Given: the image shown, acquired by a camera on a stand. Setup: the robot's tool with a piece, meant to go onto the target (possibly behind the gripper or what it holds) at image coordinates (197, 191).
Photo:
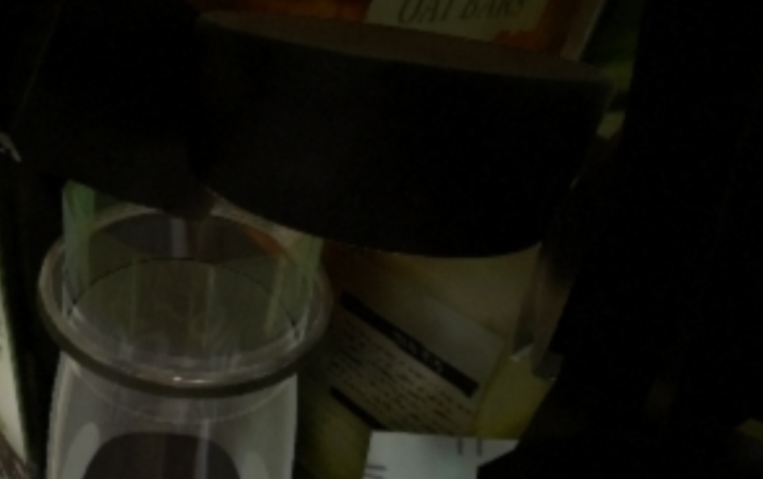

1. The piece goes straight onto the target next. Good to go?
Not yet. Swing the piece's tail end 9 degrees towards the camera, pivoting on its lower end. Move the piece 18.2 mm left and 4.2 mm away from the camera. Then push it straight on.
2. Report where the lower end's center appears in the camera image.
[357, 180]
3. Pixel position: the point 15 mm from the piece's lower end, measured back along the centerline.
[389, 39]
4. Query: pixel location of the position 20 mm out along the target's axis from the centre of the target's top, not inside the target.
[215, 30]
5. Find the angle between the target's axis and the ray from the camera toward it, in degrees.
61 degrees
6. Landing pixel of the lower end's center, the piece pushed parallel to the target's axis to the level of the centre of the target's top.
[342, 235]
